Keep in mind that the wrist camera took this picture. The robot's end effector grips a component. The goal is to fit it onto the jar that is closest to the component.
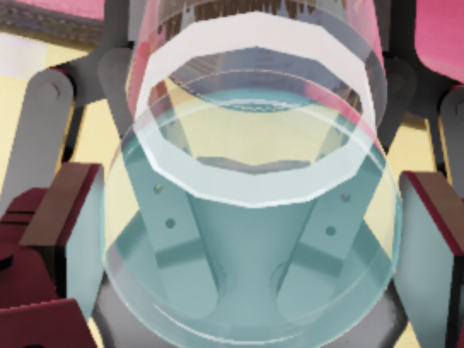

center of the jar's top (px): (254, 133)
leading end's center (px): (249, 204)
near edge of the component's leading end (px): (252, 68)
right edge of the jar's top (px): (374, 138)
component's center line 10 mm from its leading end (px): (250, 230)
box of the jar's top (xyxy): [134, 42, 374, 207]
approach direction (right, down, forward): [0.05, -0.68, 0.73]
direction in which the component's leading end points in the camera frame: [-0.01, -0.32, 0.95]
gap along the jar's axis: 14.8 mm
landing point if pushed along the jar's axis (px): (251, 147)
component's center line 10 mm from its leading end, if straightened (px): (247, 248)
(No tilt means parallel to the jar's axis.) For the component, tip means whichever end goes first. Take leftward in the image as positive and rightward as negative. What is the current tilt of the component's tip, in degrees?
2°
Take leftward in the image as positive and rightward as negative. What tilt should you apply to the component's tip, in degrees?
-2°
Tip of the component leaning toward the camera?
No
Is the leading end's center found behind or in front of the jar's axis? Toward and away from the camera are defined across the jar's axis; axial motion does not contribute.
behind
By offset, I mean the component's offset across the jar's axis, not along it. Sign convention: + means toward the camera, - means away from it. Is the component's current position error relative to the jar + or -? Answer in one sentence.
The error is -.
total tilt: 24 degrees
